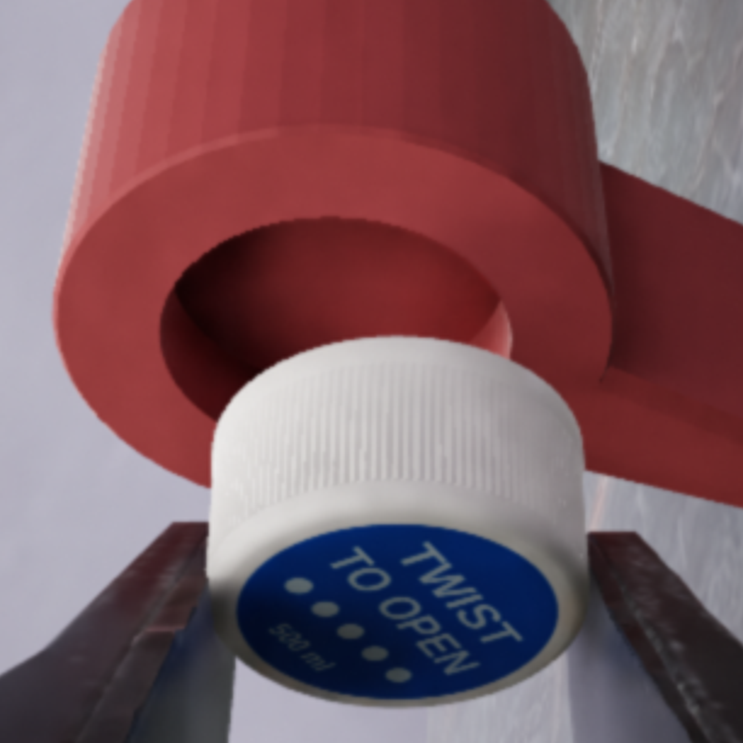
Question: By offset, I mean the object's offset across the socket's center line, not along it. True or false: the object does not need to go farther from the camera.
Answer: False
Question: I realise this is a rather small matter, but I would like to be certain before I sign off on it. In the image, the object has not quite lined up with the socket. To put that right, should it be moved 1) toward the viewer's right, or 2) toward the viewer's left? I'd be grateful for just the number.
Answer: 2
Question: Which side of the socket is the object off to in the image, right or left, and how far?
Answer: Right, 5.6 mm
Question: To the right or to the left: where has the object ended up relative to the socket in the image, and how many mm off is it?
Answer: To the right, 5.6 mm
